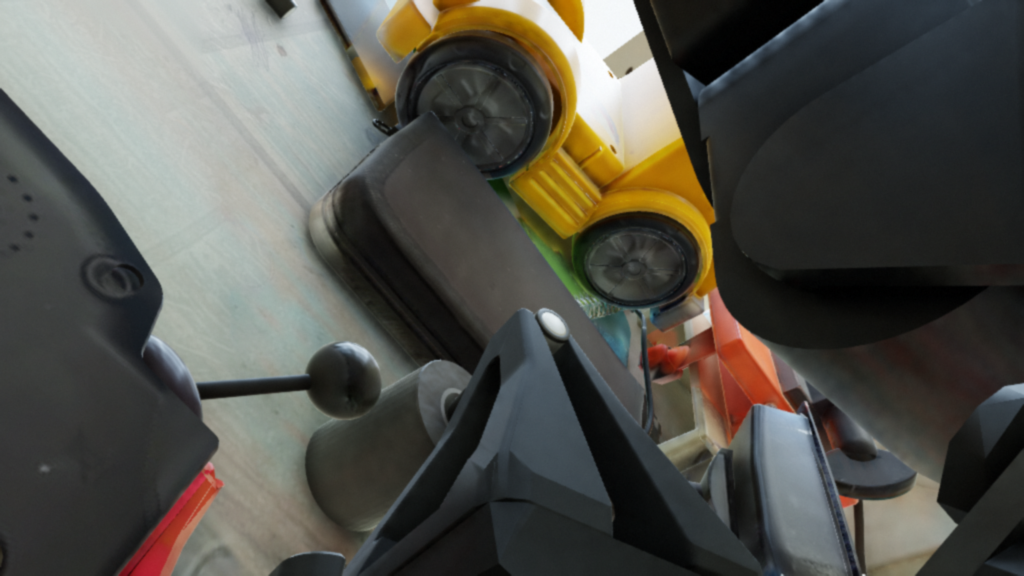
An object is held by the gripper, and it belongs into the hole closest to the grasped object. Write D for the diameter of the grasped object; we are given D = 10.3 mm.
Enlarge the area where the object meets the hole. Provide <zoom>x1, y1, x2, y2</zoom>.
<zoom>400, 350, 520, 470</zoom>
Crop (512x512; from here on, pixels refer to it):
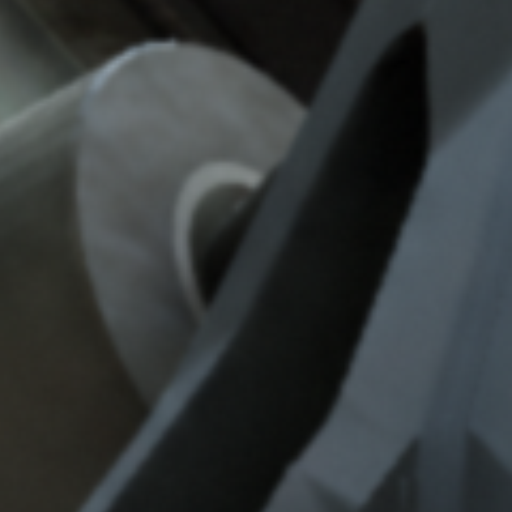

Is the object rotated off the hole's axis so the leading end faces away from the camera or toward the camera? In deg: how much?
9° away

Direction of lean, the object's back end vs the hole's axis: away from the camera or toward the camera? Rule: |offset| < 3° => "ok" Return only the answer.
toward

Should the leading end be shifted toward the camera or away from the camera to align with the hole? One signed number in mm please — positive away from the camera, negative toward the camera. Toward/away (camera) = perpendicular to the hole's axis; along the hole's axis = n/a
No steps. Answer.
+3.6

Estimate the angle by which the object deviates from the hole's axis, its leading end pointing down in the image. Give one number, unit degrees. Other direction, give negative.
+14

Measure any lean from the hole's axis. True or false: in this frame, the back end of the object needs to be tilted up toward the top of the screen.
False

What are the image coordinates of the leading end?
(254, 302)

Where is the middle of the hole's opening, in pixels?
(263, 283)

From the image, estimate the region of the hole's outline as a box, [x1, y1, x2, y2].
[189, 182, 334, 386]

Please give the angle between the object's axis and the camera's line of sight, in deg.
48

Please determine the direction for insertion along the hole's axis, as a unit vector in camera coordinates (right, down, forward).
[-0.78, 0.47, 0.42]

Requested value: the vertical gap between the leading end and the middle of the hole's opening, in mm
1.1

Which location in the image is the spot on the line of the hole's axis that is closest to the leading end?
(276, 276)

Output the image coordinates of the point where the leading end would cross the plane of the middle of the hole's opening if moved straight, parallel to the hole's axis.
(241, 308)
